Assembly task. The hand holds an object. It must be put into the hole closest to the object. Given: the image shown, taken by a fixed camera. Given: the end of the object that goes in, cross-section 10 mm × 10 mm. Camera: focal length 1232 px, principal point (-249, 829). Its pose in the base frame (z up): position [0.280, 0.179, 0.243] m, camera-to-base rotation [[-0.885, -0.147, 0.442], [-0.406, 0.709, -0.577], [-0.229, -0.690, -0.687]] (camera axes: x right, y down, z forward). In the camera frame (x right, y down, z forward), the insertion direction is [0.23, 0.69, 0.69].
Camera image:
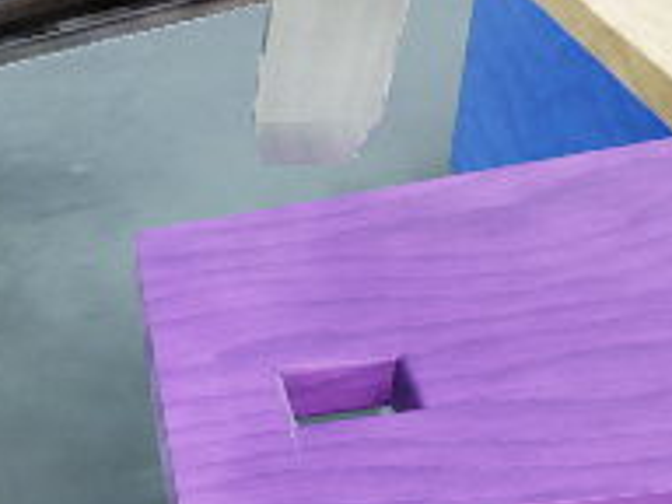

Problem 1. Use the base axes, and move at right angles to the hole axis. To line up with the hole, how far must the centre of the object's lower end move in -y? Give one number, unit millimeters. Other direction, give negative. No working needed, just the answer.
3.2
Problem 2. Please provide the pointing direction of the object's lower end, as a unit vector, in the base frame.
[0.12, 0.05, -0.99]
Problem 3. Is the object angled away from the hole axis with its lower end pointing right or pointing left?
Left
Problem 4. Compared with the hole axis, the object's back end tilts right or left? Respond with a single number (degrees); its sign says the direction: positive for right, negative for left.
7
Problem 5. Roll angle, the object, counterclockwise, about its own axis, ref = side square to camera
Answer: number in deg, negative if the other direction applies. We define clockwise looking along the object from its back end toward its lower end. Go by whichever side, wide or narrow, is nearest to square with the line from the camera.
4
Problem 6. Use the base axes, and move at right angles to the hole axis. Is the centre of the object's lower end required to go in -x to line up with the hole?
Yes
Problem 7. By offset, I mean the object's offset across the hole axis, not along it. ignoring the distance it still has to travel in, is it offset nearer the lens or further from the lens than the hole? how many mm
nearer the lens, 2.7 mm
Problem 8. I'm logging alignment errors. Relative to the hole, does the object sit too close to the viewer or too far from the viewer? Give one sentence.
It sits too close to the viewer.
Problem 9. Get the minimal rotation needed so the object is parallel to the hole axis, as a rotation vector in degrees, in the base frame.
[-3, 7, 0]
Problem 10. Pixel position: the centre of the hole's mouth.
(348, 386)
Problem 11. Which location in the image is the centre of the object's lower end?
(305, 152)
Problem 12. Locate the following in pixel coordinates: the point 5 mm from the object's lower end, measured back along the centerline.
(318, 88)
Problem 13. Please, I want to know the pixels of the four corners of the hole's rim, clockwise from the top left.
(278, 368), (400, 351), (425, 406), (295, 423)
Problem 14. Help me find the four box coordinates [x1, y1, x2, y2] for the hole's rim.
[278, 351, 425, 423]
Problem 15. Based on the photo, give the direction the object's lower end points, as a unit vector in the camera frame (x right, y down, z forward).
[0.10, 0.70, 0.71]
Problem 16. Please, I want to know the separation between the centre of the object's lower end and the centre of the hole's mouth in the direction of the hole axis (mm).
24.0
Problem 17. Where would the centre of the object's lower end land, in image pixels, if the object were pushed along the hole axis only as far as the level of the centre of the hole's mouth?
(287, 403)
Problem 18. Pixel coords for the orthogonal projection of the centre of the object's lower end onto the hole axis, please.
(376, 132)
